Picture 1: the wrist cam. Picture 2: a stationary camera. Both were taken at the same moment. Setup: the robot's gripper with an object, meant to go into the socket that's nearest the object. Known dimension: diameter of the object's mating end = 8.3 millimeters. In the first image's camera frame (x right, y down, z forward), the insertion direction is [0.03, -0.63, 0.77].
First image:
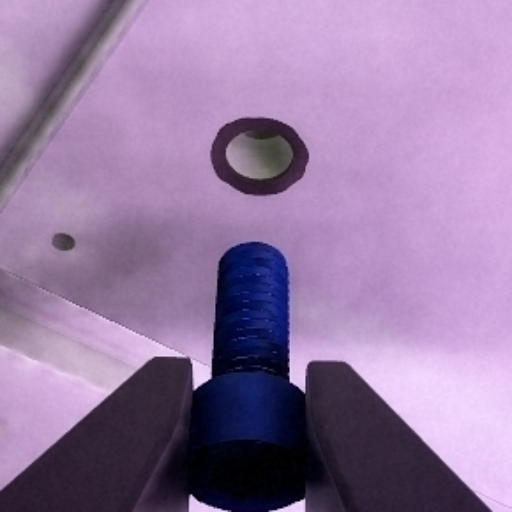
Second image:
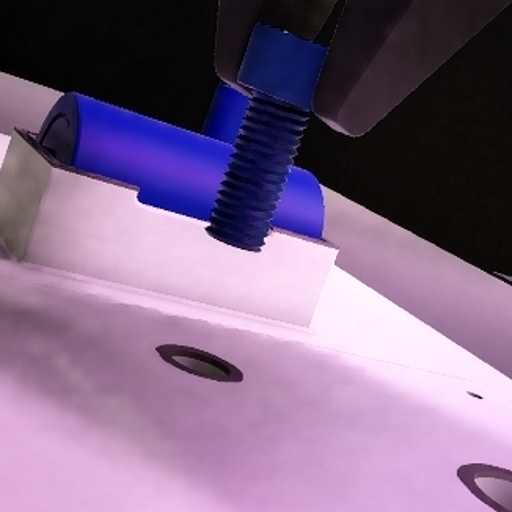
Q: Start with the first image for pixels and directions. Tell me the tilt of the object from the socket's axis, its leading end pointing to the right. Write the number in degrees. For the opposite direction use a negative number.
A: -1

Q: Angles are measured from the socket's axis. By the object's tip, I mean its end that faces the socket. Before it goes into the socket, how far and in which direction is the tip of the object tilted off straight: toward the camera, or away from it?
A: 2° toward the camera

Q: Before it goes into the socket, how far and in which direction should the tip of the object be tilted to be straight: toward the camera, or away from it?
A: 2° away from the camera

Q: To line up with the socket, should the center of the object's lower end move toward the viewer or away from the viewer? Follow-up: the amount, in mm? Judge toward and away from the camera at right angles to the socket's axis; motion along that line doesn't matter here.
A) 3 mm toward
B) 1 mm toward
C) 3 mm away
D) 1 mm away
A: A

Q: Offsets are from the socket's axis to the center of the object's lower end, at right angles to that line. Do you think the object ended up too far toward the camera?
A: No
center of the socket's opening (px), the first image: [259, 157]
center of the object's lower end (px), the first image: [253, 267]
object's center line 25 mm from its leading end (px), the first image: [247, 450]
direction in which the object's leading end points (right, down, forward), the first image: [0.02, -0.66, 0.75]
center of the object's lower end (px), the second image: [233, 241]
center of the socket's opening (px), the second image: [200, 362]
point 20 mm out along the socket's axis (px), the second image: [249, 228]
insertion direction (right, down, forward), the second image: [-0.35, 0.93, 0.13]
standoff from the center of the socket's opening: 18 mm
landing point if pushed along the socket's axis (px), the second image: [189, 363]
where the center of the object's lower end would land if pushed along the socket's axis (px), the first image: [257, 172]

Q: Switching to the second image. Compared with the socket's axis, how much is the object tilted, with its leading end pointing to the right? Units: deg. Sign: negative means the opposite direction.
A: 0
